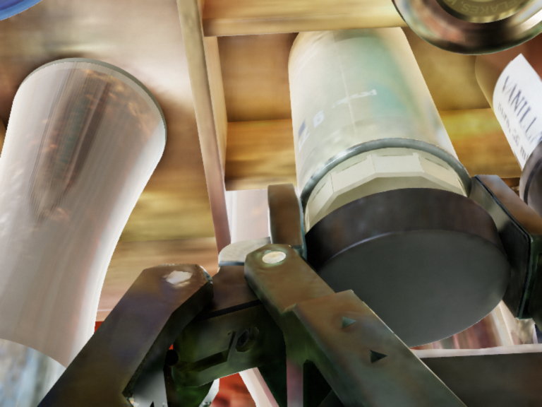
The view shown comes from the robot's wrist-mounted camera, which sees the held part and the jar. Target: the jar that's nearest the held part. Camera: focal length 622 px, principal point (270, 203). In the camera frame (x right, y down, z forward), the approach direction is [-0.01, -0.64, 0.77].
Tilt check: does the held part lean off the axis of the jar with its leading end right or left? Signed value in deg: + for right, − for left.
0
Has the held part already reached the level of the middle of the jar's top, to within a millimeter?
No
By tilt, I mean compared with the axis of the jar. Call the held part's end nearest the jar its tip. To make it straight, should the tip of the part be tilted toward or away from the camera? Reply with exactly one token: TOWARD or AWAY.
AWAY
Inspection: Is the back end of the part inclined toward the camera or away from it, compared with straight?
The back end is inclined 8° away from the camera.
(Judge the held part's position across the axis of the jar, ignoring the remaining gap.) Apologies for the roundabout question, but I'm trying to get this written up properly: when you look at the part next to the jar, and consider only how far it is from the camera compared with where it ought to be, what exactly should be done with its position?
Move it farther from the camera
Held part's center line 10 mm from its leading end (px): (402, 291)
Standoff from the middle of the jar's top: 10 mm
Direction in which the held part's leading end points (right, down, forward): [-0.06, -0.74, 0.67]
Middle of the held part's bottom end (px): (394, 257)
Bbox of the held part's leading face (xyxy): [294, 187, 496, 312]
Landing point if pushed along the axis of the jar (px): (387, 230)
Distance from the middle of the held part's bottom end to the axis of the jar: 3 mm
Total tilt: 8 degrees
